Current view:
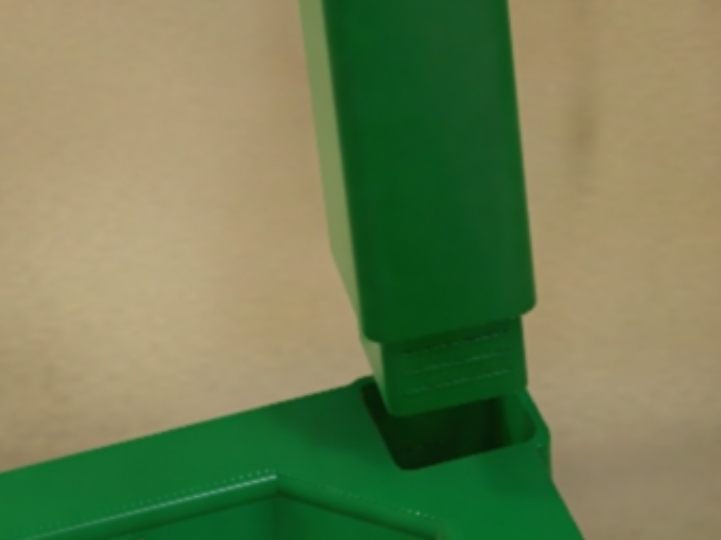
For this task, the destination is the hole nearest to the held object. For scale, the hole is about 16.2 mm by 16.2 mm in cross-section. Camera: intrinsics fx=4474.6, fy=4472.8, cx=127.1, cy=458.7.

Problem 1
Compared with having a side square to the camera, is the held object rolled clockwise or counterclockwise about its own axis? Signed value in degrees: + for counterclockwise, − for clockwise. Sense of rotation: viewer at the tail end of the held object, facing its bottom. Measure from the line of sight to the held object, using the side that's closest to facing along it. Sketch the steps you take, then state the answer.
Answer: Across its bottom, its midline runs from (375, 380) to (514, 350)
Square to the camera, that would run from (373, 373) to (516, 357)
So it's rolled about 10° counterclockwise
Final answer: 10
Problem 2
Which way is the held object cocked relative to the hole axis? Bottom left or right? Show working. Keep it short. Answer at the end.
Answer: Bottom at (444, 365)
30 mm back along its center line: (418, 134)
If it were straight, that would be at (428, 143)
The difference has a component of 8.9 px left
At about 9.57 px/mm, that's 8.9 / 9.57 = 0.9 mm
Its tail end leans asin(0.9 / 30) = 2° that way, so its bottom points right
Final answer: right
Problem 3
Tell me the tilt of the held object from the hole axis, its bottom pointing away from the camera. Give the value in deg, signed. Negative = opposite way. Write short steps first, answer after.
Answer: If it were straight, the held object would be seen about 51° from end-on
It's seen about 54° from end-on
Its tail end leans 54 - 51 = 3° away from the camera, so its bottom points toward the camera
Final answer: -3
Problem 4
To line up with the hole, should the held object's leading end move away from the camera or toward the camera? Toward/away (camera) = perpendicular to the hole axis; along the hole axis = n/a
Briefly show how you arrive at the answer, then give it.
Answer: Bottom at (444, 365), hole at (447, 411)
Gap along the axis ≈ 8.8 mm
Pushed straight in, it lands at (449, 427)
Its miss has a component of 16.6 px toward the camera
Scale that way ≈ 5.79 px/mm
Offset = 16.6 / 5.79 = 2.9 mm
Final answer: away
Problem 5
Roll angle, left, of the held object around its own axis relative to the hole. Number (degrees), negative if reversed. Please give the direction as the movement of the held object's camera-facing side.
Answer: 5
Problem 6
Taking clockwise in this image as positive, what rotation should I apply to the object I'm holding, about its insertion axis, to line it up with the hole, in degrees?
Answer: -5°
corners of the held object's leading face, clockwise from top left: (359, 341), (497, 312), (531, 390), (390, 420)
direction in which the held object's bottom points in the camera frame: [0.13, 0.80, 0.59]
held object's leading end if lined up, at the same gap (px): (442, 349)
